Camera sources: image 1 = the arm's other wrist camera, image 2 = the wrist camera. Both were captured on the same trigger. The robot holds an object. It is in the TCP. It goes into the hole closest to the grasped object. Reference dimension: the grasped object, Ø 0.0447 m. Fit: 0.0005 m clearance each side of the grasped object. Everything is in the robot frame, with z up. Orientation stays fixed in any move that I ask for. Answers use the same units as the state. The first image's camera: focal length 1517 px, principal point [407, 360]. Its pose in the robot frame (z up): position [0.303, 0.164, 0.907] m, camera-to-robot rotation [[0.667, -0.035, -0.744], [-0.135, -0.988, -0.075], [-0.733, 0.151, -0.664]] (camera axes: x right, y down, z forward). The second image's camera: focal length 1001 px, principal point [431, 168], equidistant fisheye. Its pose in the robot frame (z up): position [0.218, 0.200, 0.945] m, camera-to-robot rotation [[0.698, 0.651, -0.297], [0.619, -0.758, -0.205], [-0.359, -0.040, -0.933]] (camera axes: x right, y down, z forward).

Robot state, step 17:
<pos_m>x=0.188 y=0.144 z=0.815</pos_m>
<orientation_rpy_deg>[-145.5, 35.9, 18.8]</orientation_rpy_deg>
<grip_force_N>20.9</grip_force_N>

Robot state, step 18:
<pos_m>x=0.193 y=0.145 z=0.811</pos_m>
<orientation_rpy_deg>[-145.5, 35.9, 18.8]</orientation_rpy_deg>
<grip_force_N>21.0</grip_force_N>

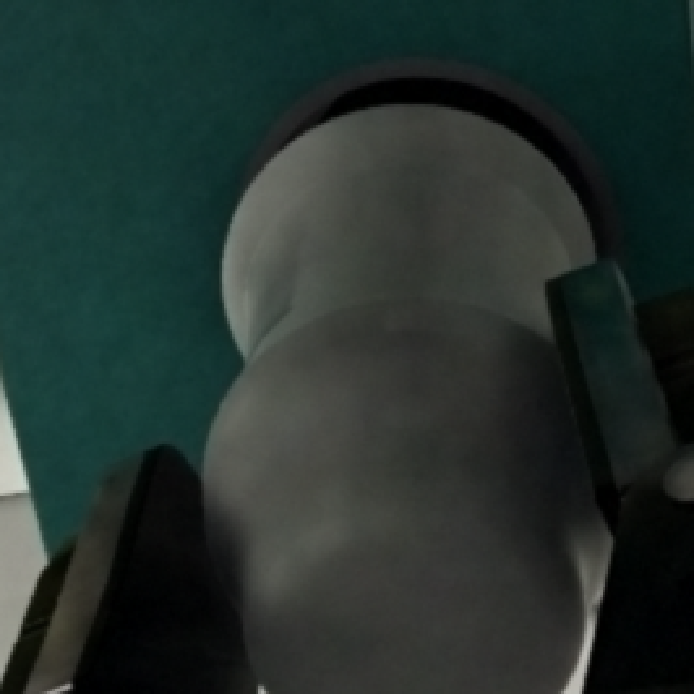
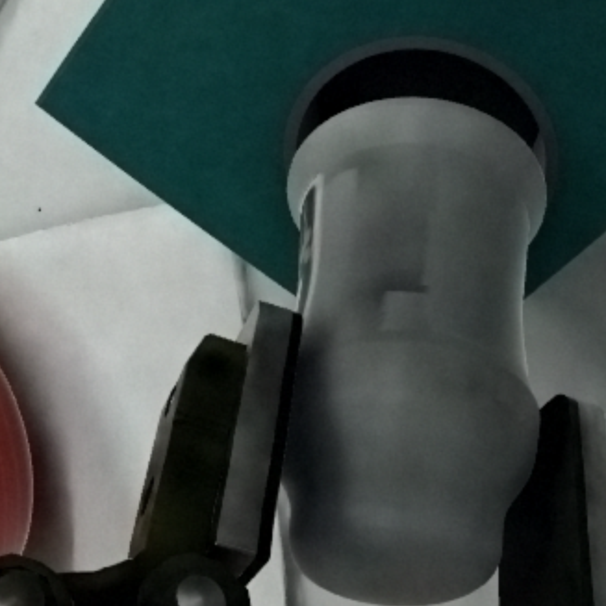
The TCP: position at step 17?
x=0.188 y=0.144 z=0.815
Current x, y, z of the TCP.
x=0.193 y=0.145 z=0.811
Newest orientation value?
[-145.5, 35.9, 18.8]
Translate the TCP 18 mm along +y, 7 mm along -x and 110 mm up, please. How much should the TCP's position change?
x=-0.007 y=0.018 z=0.110
